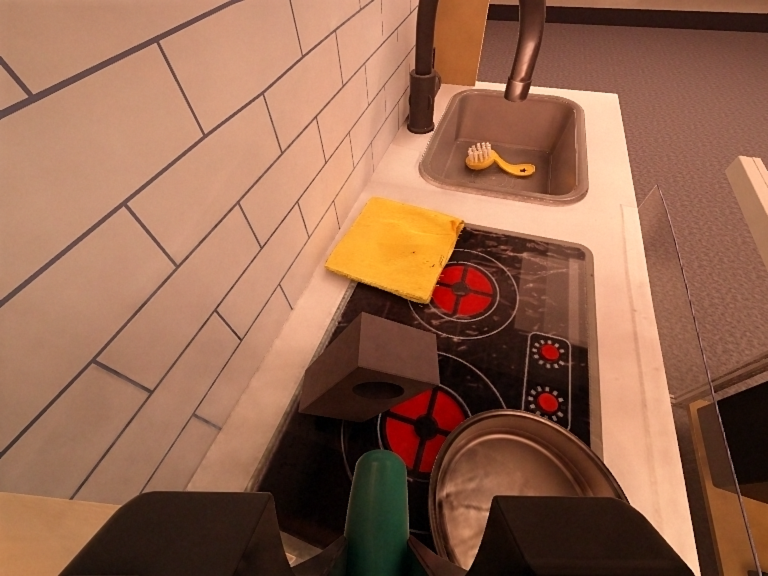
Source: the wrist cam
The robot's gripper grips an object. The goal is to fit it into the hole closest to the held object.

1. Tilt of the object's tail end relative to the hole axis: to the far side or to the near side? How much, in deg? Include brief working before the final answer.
If it were straight, the object would be seen about 81° from end-on
It's seen about 75° from end-on
Its tail end leans 81 - 75 = 6° to the near side, so its leading end points to the far side
Final answer: 6° to the near side
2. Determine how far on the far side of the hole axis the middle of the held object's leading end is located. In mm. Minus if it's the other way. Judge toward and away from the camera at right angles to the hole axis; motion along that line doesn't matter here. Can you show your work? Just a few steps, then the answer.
Leading end at (381, 451), hole at (378, 391)
Gap along the axis ≈ 25.8 mm
Pushed straight in, it lands at (382, 394)
Its miss has a component of 3.4 px to the far side
Scale that way ≈ 0.66 px/mm
Offset = 3.4 / 0.66 = 5.2 mm
Final answer: +5.2
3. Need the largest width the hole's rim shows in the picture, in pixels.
52
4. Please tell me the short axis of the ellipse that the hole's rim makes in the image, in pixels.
18
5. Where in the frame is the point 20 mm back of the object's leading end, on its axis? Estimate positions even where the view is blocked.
(379, 503)
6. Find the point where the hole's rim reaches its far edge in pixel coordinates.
(378, 399)
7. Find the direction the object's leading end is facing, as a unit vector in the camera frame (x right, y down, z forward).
[0.03, -0.75, 0.66]
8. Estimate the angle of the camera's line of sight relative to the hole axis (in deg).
71
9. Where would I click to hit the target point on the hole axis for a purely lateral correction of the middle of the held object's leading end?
(376, 448)
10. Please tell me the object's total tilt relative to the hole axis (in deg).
5
